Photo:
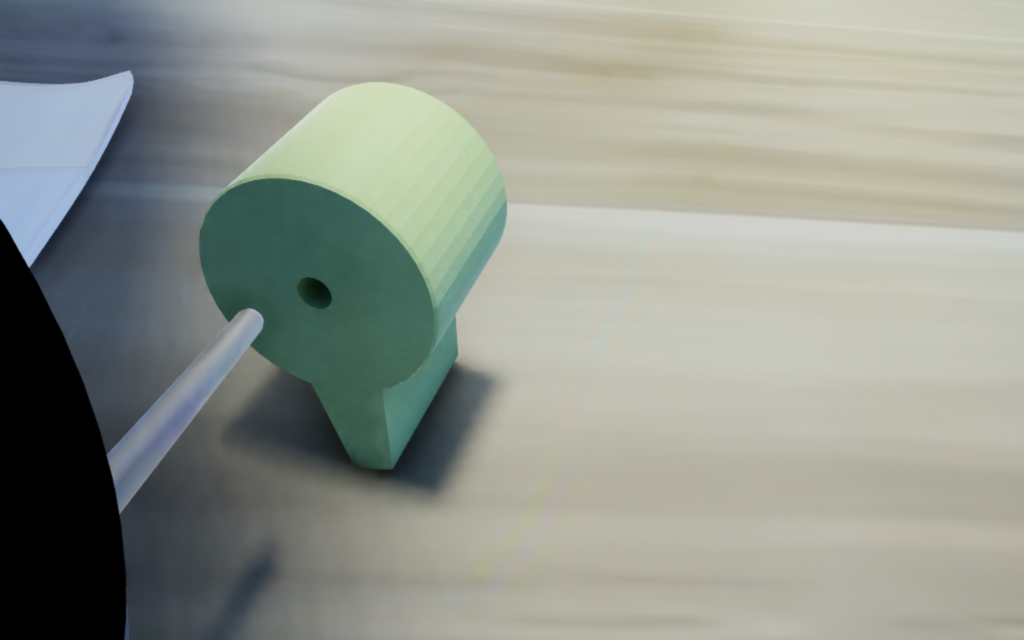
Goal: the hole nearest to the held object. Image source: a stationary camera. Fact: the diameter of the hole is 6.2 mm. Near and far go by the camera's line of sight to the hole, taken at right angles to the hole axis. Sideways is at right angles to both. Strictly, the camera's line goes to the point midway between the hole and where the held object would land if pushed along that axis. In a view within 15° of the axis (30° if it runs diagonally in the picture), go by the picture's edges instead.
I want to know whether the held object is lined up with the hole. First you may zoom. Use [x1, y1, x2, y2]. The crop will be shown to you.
[80, 110, 440, 470]
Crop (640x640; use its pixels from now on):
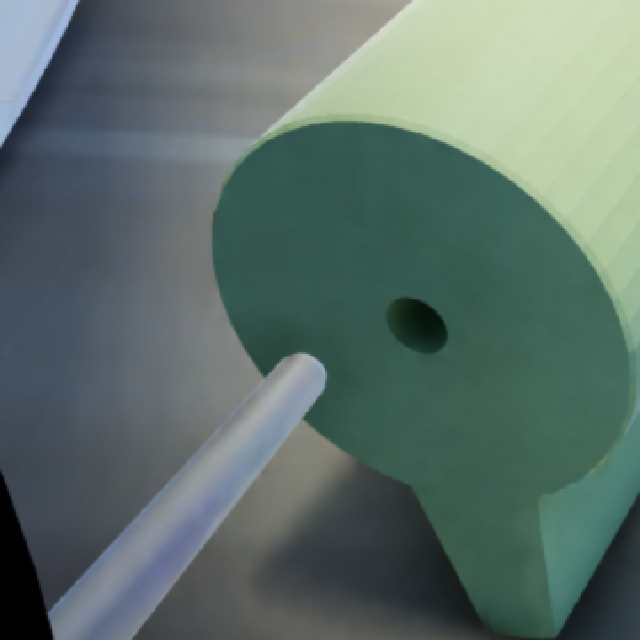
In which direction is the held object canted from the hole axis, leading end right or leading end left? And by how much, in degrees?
left, 1°
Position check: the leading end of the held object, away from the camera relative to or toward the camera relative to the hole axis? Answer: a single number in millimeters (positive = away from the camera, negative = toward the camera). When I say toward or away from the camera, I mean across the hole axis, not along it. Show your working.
Leading end at (311, 364), hole at (416, 325)
Gap along the axis ≈ 18.0 mm
Pushed straight in, it lands at (417, 245)
Its miss has a component of 62.7 px toward the camera
Scale that way ≈ 7.79 px/mm
Offset = 62.7 / 7.79 = 8.0 mm
Final answer: -8.0
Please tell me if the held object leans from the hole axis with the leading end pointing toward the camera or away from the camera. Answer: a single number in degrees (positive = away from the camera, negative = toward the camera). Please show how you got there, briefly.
Leading end at (311, 364)
20 mm back along its center line: (168, 534)
If it were straight, that would be at (166, 528)
The difference has a component of 3.7 px away from the camera
At about 7.97 px/mm, that's 3.7 / 7.97 = 0.5 mm
Its back end leans asin(0.5 / 20) = 1° that way, so its leading end points toward the camera
Final answer: -1
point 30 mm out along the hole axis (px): (237, 542)
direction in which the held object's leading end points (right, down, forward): [0.31, -0.61, 0.73]
